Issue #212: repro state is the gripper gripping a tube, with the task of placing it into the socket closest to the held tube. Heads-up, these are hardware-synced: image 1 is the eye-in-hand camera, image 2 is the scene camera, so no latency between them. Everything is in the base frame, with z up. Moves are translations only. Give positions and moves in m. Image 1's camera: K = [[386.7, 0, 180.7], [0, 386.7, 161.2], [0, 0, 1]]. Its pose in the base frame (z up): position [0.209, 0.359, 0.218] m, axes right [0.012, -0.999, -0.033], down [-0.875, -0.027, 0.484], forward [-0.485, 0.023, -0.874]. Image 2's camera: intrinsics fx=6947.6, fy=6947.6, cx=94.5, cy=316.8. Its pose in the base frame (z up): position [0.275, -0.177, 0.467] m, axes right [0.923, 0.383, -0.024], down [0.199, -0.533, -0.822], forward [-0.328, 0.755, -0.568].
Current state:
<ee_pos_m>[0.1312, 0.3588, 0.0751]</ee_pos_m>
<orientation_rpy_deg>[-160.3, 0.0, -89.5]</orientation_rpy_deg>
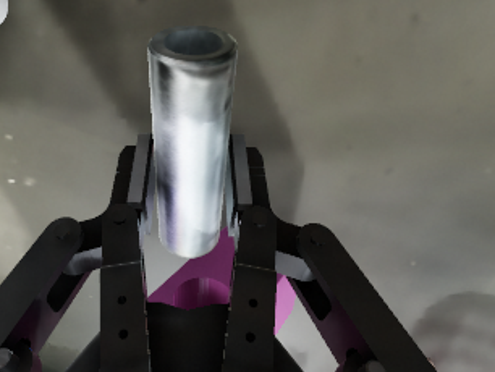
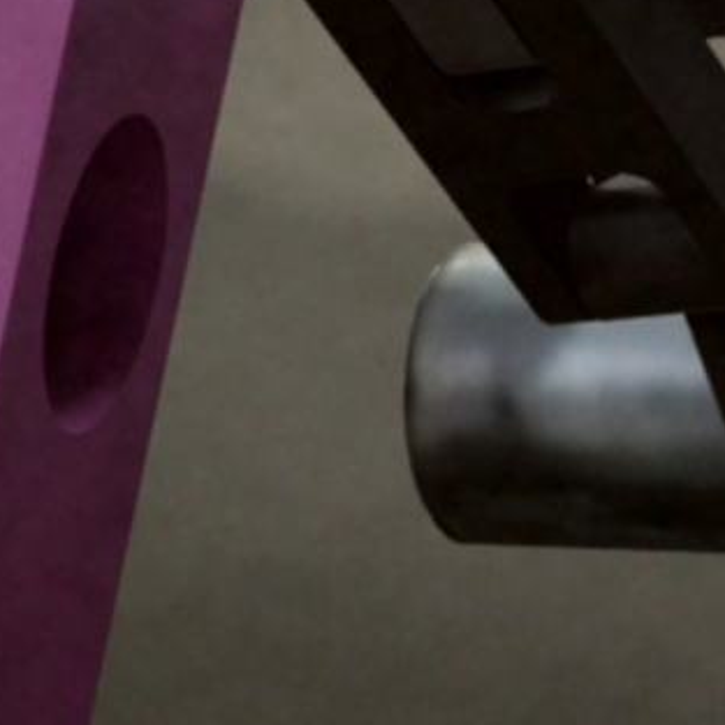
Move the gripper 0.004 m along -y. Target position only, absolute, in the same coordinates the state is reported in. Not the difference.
[0.1312, 0.3548, 0.0751]
